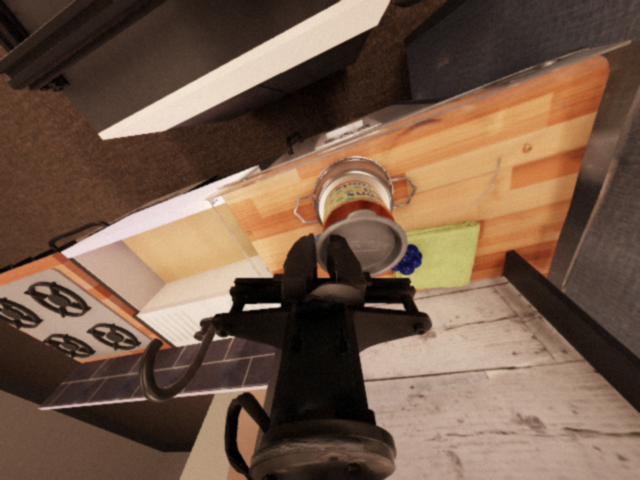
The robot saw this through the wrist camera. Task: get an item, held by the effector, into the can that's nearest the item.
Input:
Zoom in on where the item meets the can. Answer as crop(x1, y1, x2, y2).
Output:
crop(290, 160, 470, 340)
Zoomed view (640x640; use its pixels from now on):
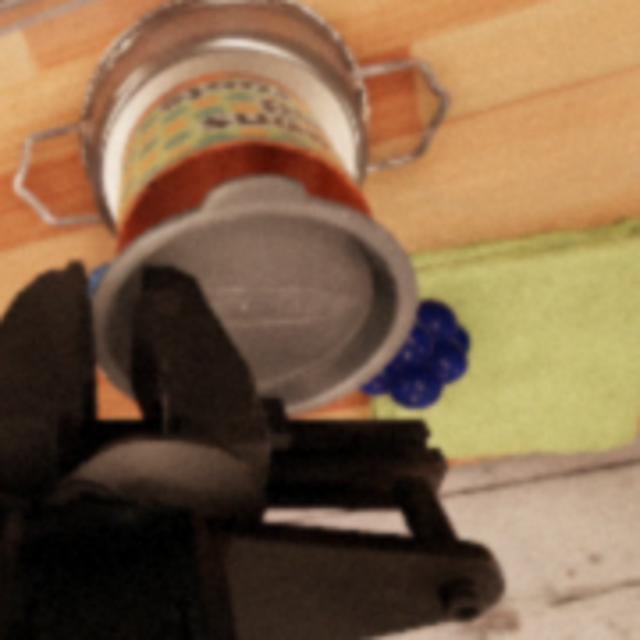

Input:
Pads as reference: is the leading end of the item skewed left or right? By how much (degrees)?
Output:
0°

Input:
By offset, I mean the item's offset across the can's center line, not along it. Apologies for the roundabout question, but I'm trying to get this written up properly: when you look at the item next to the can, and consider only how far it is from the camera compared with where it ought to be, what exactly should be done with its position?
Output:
Move it farther from the camera

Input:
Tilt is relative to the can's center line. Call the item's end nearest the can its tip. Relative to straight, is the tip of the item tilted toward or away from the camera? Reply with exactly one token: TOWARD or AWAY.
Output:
TOWARD

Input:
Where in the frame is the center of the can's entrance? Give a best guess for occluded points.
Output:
[243, 261]

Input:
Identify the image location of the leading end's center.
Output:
[244, 306]

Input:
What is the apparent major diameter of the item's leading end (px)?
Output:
264

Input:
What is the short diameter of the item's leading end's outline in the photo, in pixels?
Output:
181

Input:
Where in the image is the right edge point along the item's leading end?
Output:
[378, 281]

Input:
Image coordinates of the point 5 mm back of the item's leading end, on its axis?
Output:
[248, 323]

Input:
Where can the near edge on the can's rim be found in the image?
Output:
[222, 146]

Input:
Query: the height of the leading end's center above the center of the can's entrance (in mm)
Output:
28.3

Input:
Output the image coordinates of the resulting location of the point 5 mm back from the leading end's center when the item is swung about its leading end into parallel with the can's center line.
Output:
[247, 320]

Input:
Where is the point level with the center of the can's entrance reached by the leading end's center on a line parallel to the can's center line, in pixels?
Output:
[232, 238]

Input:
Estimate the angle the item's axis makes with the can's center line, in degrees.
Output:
11
